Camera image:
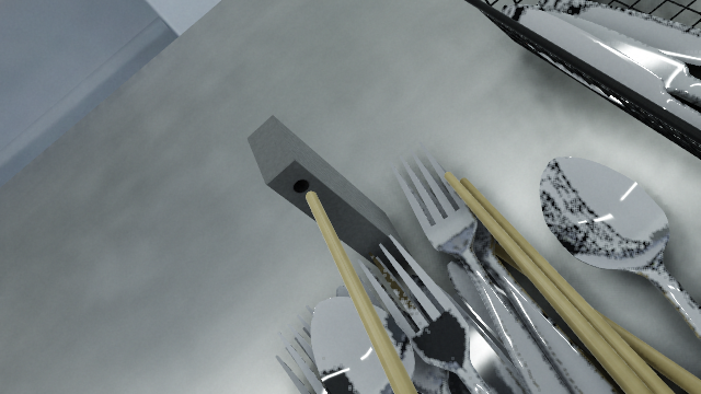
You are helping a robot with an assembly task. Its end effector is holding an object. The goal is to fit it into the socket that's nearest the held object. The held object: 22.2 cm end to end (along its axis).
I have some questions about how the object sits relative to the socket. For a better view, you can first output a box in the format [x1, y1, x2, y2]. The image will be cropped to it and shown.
[240, 140, 350, 250]
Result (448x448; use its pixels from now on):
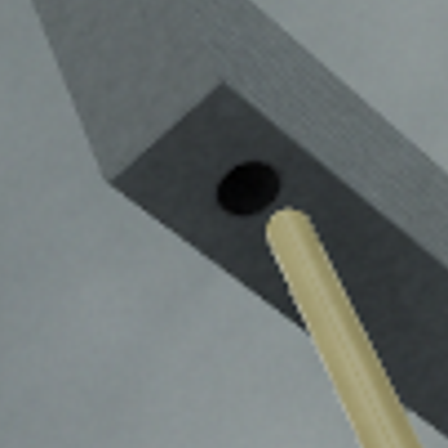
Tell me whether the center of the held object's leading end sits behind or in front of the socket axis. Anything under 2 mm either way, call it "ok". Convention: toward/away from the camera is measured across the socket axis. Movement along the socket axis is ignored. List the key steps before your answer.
Leading end at (283, 219), socket at (248, 189)
Gap along the axis ≈ 12.2 mm
Pushed straight in, it lands at (244, 139)
Its miss has a component of 46.5 px toward the viewer
Scale that way ≈ 8.24 px/mm
Offset = 46.5 / 8.24 = 5.6 mm
Answer: in front
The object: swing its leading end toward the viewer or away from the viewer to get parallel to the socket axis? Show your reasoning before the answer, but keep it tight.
If it were straight, the object would be seen about 42° from end-on
It's seen about 48° from end-on
Its back end leans 48 - 42 = 6° away from the viewer, so its leading end points toward the viewer
Answer: away
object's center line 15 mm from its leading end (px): (340, 340)
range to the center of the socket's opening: 23.0 cm
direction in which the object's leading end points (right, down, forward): [-0.37, -0.68, 0.64]
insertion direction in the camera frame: [-0.34, -0.61, 0.72]
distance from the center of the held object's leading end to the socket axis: 5.9 mm
